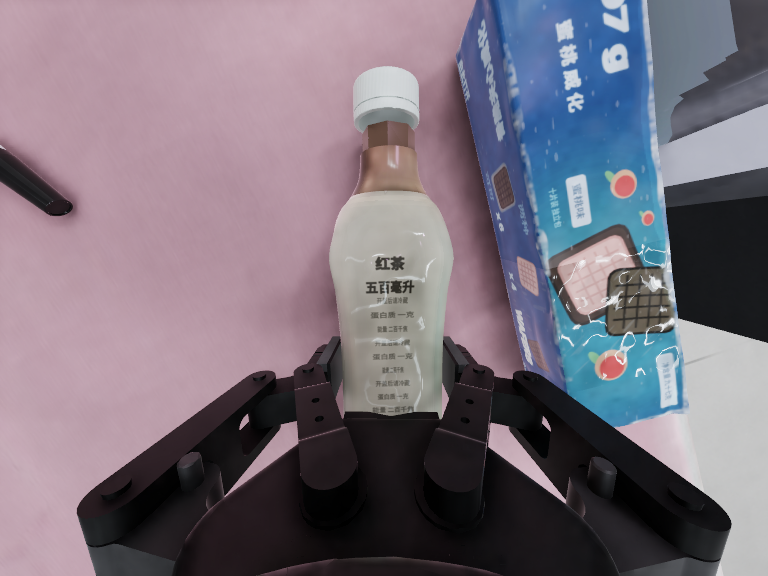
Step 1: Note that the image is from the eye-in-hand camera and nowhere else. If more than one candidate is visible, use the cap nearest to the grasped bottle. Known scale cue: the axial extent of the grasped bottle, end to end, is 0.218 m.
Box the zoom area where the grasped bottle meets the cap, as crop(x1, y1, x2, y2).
crop(300, 40, 570, 310)
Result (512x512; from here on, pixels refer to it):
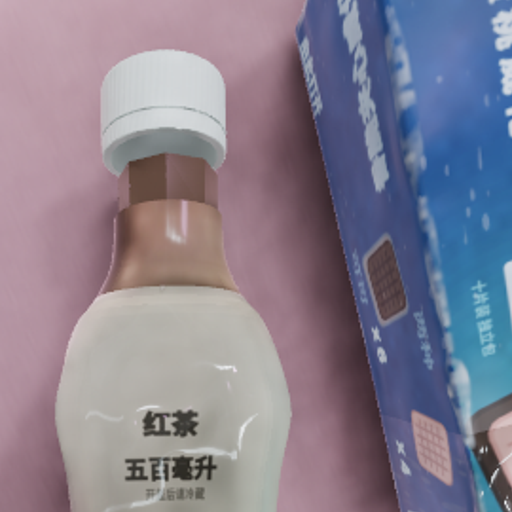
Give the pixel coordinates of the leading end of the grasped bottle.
[167, 176]
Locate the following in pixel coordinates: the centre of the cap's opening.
[163, 160]
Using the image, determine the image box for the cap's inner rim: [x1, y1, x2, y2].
[110, 132, 217, 182]
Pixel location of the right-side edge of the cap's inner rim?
[217, 158]
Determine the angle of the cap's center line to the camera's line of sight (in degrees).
67°
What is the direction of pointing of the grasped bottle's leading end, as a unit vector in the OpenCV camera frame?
[-0.01, -0.99, -0.16]
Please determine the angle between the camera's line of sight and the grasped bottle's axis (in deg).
67°
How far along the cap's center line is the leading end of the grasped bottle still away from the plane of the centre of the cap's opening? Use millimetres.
3.0 mm
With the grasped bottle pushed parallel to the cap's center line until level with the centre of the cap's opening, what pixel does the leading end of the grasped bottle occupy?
[167, 164]
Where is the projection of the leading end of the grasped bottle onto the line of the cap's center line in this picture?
[164, 173]
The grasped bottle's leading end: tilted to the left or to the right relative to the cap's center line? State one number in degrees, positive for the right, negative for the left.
0
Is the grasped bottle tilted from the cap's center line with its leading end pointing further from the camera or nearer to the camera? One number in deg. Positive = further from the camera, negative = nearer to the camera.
+1
